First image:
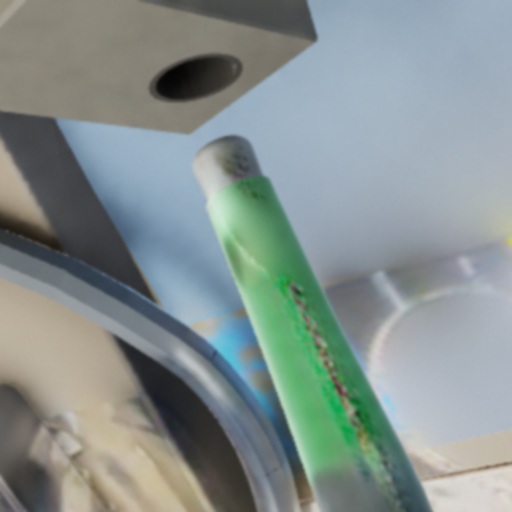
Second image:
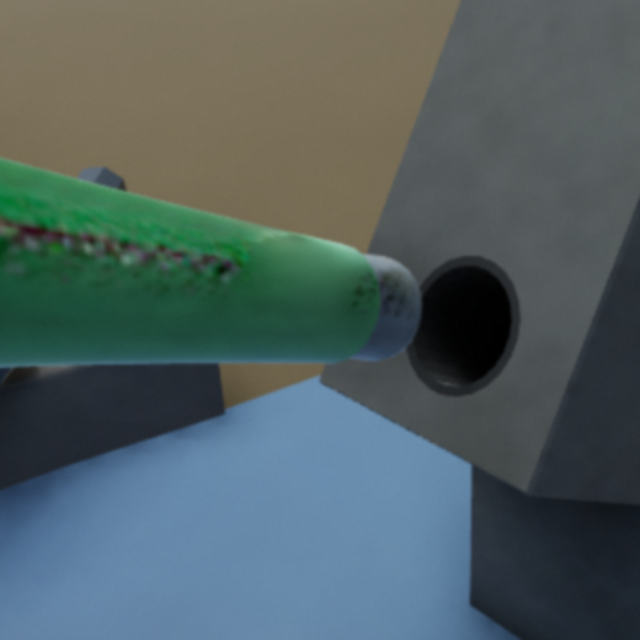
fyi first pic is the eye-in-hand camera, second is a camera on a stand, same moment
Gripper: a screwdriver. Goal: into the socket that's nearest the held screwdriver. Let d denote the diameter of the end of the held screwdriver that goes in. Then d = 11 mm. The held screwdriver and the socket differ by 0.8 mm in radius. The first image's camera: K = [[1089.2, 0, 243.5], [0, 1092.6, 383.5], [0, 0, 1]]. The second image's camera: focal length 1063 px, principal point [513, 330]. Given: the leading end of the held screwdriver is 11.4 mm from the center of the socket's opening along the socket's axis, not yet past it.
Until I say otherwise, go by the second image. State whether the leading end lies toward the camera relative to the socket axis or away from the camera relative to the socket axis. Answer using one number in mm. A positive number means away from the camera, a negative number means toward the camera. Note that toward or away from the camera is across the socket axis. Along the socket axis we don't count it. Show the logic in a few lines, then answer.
The second image: leading end at [387, 309], socket at [460, 325]
The first image: leading end at [217, 147], socket at [195, 78]
Let g be the gap along the axis, d the offset away from the second image's camera, and s the offset downward in the second image
s ≈ 0.5 mm
In the second image it looks 7.0 mm out along the axis: 0.62 g + 0.78 d = 7.0
In the first image it looks 10.4 mm out along the axis: 0.9 g + 0.32 d + 0.28 s = 10.4
Solving: g = 11.4 mm, d = -0.1 mm
=> -0.1

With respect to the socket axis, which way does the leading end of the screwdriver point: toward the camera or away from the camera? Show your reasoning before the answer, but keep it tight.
Leading end at [387, 309]
30 mm back along its center line: [125, 280]
If it were straight, that would be at [108, 231]
The difference has a component of 26.1 px toward the camera
At about 8.43 px/mm, that's 26.1 / 8.43 = 3.1 mm
Its tail end leans asin(3.1 / 30) = 6° that way, so its leading end points away from the camera
=> away

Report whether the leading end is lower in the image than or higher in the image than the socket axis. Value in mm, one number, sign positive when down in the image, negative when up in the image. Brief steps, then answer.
Leading end at [387, 309], socket at [460, 325]
Gap along the axis ≈ 11.4 mm
Pushed straight in, it lands at [461, 330]
Its miss has a component of 4.7 px down in the image
Scale that way ≈ 9.77 px/mm
Offset = 4.7 / 9.77 = 0.5 mm
=> 0.5

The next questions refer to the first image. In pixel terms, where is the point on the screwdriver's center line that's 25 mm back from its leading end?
[283, 296]

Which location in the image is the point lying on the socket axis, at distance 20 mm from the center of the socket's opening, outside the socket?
[228, 201]

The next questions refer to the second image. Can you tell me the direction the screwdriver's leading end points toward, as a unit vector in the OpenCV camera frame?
[0.50, 0.05, 0.86]

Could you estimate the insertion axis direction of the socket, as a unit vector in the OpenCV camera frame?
[0.56, 0.17, 0.81]

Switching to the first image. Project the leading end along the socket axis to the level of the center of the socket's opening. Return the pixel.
[199, 78]

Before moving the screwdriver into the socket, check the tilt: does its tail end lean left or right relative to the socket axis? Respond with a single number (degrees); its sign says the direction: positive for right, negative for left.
8
